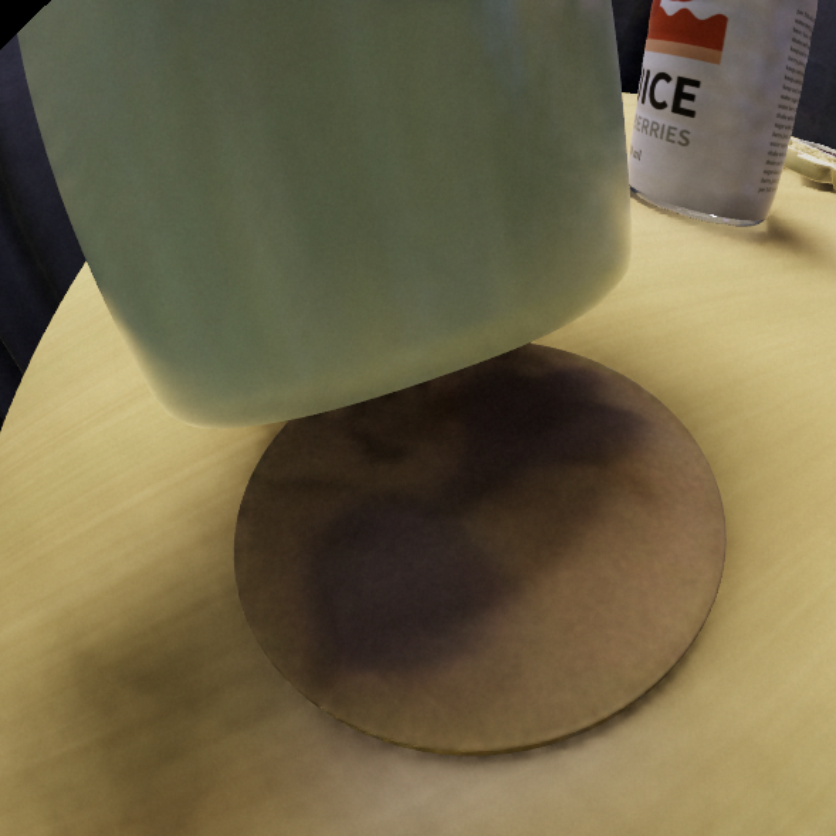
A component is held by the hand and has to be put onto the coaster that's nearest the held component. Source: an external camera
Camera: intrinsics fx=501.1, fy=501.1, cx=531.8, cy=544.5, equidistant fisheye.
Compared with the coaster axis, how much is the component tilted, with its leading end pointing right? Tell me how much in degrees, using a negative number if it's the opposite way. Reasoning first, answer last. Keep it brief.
Leading end at (384, 295)
30 mm back along its center line: (339, 125)
If it were straight, that would be at (360, 120)
The difference has a component of 26.1 px left
At about 7.05 px/mm, that's 26.1 / 7.05 = 3.7 mm
Its rear end leans asin(3.7 / 30) = 7° that way, so its leading end points right
So: 7

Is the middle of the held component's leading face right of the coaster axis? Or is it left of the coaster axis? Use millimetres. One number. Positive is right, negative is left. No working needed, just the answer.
-10.4

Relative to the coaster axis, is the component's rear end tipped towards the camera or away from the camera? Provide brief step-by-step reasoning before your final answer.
If it were straight, the component would be seen about 63° from end-on
It's seen about 76° from end-on
Its rear end leans 76 - 63 = 13° away from the camera, so its leading end points towards the camera
So: away

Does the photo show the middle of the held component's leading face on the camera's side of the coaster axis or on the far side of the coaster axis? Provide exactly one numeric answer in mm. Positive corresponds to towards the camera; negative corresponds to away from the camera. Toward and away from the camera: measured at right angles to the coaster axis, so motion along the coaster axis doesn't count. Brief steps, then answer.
Leading end at (384, 295), coaster at (474, 484)
Gap along the axis ≈ 26.5 mm
Pushed straight on, it lands at (405, 411)
Its miss has a component of 82.5 px away from the camera
Scale that way ≈ 3.81 px/mm
Offset = 82.5 / 3.81 = 21.7 mm
So: -21.7
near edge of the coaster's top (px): (534, 747)
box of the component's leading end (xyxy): [168, 234, 629, 433]
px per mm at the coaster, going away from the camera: 4.5
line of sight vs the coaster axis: 40 degrees
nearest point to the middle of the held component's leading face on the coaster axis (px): (464, 358)
